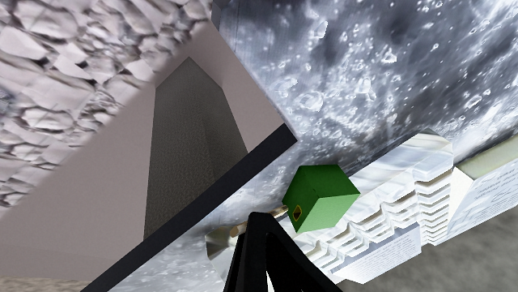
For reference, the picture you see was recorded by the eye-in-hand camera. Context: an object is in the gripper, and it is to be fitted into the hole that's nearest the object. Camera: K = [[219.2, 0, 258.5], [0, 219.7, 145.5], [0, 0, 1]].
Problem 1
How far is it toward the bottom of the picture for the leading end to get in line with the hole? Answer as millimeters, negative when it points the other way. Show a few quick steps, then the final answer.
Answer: Leading end at x=283, y=209, hole at x=297, y=213
Gap along the axis ≈ 13.6 mm
Pushed straight in, it lands at x=300, y=207
Its miss has a component of 4.9 px toward the top of the picture
Scale that way ≈ 1.45 px/mm
Offset = 4.9 / 1.45 = 3.4 mm
So: +3.4

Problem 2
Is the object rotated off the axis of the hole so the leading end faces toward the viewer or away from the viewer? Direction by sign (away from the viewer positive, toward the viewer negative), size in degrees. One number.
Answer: +20

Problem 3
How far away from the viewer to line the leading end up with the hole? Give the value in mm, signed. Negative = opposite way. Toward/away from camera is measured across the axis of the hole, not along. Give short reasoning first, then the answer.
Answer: Leading end at x=283, y=209, hole at x=297, y=213
Gap along the axis ≈ 13.6 mm
Pushed straight in, it lands at x=300, y=207
Its miss has a component of 4.2 px toward the viewer
Scale that way ≈ 0.73 px/mm
Offset = 4.2 / 0.73 = 5.8 mm
So: +5.8

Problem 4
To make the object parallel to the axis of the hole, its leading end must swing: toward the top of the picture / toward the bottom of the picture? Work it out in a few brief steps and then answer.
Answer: Leading end at x=283, y=209
30 mm back along its center line: x=252, y=223
If it were straight, that would be at x=242, y=215
The difference has a component of 9.8 px toward the bottom of the picture
At about 1.71 px/mm, that's 9.8 / 1.71 = 5.7 mm
Its back end leans asin(5.7 / 30) = 11° that way, so its leading end points toward the top of the picture
So: down

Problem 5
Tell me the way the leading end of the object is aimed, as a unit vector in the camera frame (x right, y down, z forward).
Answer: [0.70, -0.07, 0.71]

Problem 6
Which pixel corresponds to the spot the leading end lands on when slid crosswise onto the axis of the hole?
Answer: x=280, y=215

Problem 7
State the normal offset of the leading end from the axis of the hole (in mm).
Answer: 6.6
